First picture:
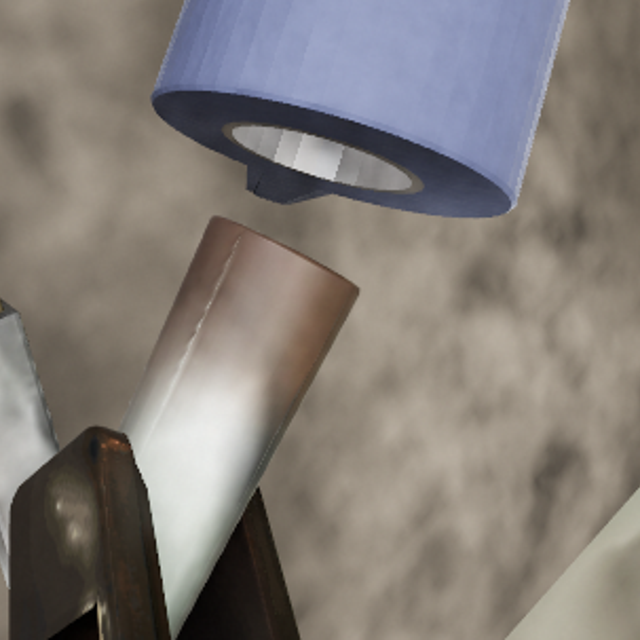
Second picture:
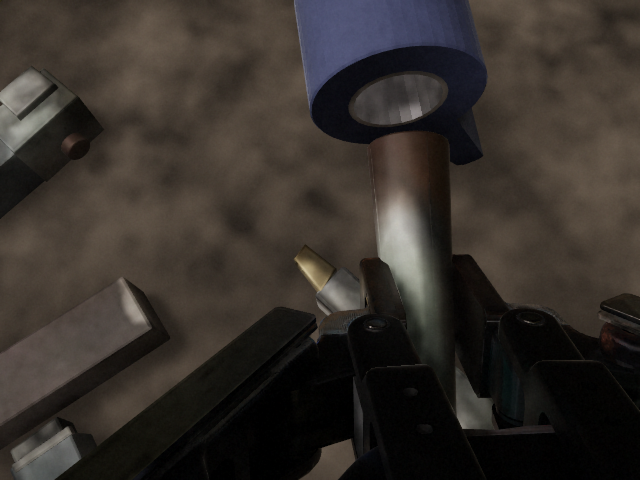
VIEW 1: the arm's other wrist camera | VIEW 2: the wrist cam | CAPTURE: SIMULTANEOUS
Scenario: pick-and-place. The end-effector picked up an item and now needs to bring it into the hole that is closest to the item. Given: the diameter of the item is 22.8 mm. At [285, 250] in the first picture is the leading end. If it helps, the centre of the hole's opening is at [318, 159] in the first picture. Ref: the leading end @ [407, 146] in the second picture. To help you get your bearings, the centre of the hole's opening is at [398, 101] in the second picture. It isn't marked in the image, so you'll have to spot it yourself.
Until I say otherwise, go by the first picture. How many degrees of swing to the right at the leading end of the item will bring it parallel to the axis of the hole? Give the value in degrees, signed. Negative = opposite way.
-9

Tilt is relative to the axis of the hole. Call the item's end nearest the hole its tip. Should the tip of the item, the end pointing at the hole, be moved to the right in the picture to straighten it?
No

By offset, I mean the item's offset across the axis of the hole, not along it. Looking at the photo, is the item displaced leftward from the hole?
Yes

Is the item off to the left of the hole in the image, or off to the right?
It's off to the left.

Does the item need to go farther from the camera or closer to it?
Closer to the camera, by 1.5 mm.

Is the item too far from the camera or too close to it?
Too far from the camera, by 1.5 mm.

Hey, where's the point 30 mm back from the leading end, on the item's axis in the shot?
[187, 449]

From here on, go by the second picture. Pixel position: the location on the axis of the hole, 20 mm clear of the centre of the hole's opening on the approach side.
[410, 164]

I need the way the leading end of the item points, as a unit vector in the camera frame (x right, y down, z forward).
[-0.03, -0.97, 0.23]

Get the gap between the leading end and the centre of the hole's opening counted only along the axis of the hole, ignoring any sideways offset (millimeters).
13.6 mm

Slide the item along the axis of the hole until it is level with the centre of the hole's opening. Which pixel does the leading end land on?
[399, 103]

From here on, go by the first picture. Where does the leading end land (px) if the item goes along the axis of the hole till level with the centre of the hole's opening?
[313, 159]

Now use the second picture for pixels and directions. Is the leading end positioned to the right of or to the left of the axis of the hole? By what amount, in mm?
Right, 0.1 mm

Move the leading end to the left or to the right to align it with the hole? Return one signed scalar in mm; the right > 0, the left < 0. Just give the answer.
-0.1
